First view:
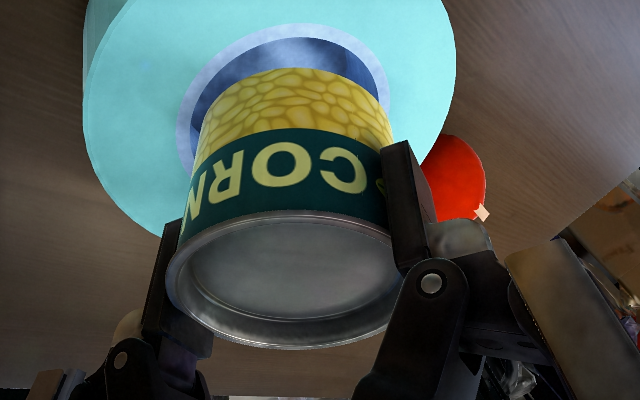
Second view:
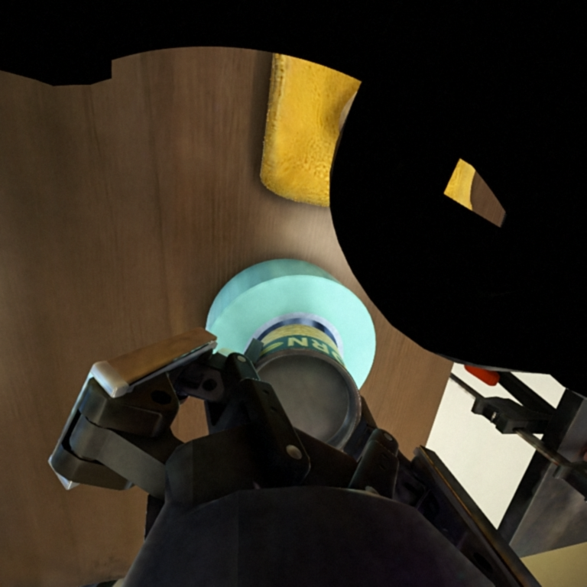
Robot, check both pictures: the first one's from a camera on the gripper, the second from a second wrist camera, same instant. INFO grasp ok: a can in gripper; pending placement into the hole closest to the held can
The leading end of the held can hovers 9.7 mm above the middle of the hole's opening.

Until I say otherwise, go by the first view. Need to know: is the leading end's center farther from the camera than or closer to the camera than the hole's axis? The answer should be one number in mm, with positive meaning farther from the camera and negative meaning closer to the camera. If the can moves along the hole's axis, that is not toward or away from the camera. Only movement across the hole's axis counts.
0.5
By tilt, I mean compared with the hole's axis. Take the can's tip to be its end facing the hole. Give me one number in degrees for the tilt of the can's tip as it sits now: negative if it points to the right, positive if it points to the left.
-17.7°
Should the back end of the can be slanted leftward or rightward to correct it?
It should be slanted rightward.
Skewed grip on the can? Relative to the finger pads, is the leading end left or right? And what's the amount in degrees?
Left, 0.8°
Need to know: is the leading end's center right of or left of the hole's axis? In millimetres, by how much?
Left, 0.3 mm
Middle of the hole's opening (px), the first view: (289, 130)
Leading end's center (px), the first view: (297, 148)
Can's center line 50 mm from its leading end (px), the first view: (296, 275)
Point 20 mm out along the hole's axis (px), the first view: (306, 165)
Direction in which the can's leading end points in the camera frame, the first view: [-0.03, -0.75, 0.66]
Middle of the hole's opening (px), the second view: (294, 360)
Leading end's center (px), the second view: (296, 368)
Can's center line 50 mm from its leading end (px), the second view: (297, 404)
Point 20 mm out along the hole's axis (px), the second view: (301, 376)
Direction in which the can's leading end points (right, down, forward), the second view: [0.01, -0.14, 0.99]
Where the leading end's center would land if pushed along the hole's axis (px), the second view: (293, 360)
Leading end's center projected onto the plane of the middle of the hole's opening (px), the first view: (289, 131)
